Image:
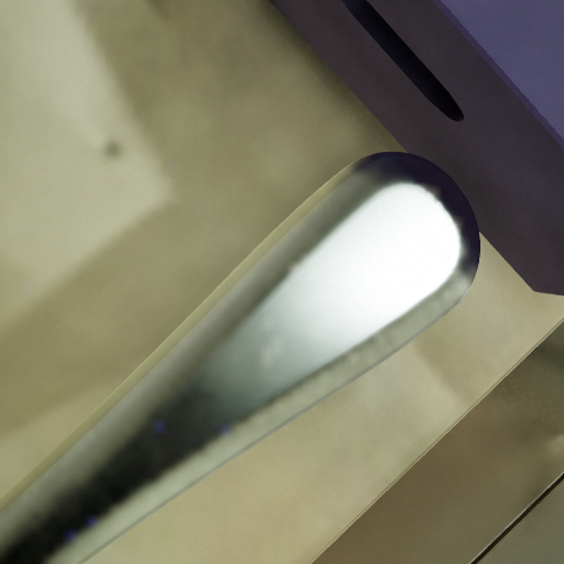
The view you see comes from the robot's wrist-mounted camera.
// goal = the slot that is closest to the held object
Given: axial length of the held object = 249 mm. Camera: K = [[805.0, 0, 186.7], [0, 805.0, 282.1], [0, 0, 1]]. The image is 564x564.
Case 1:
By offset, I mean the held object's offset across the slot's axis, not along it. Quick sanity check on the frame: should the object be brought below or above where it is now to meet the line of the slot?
Above

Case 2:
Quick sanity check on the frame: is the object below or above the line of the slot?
Below

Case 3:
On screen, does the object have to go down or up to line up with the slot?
Up

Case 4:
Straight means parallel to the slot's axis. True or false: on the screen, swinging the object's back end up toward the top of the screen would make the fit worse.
True

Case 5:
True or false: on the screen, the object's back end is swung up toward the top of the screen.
True

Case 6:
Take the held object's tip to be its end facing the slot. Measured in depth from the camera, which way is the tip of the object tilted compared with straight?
Away from the camera

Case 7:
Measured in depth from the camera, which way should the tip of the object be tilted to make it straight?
Toward the camera

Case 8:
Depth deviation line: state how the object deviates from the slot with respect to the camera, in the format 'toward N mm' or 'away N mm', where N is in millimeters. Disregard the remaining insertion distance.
away 5.9 mm

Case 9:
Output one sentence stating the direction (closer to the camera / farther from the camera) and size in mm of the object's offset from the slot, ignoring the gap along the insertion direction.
The object is 5.9 mm farther from the camera.

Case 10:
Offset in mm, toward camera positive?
-5.9 mm
